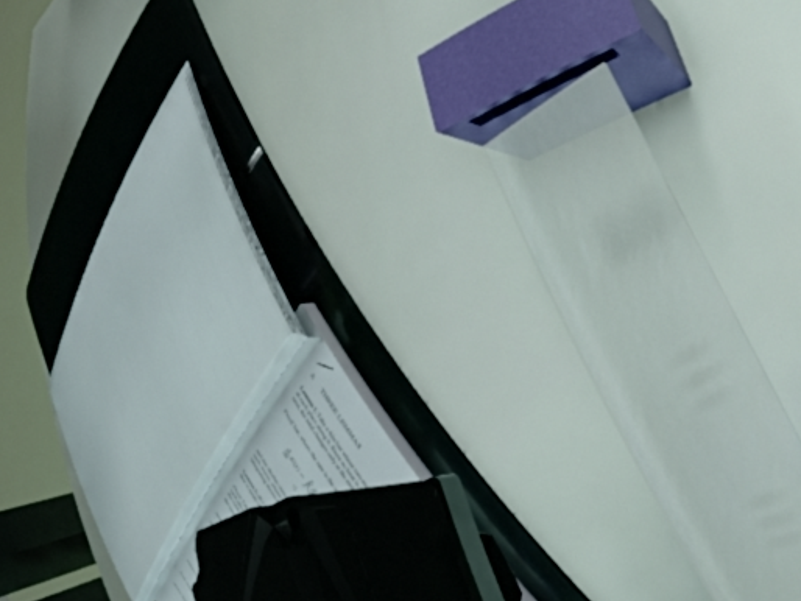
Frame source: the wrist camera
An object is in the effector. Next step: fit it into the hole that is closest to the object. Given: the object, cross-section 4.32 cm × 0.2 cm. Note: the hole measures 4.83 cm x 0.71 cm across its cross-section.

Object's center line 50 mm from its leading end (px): (619, 268)
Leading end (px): (541, 106)
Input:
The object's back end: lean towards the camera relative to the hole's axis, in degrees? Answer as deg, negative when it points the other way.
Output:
1
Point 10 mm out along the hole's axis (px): (552, 119)
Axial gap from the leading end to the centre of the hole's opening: 8 mm
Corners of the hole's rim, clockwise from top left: (467, 121), (612, 48), (621, 55), (480, 126)
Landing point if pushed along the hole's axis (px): (533, 82)
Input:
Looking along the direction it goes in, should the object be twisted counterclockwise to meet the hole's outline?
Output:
No.
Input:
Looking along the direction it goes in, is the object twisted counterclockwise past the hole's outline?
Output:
Yes.
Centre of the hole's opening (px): (542, 88)
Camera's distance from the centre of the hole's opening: 19.3 cm
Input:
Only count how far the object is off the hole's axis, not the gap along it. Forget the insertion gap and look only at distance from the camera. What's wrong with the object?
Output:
Too close to the camera.
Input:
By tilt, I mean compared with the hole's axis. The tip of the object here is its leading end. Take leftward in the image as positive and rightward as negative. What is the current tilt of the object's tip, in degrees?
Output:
7°
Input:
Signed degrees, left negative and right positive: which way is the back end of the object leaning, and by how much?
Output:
+7°
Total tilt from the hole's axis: 7 degrees
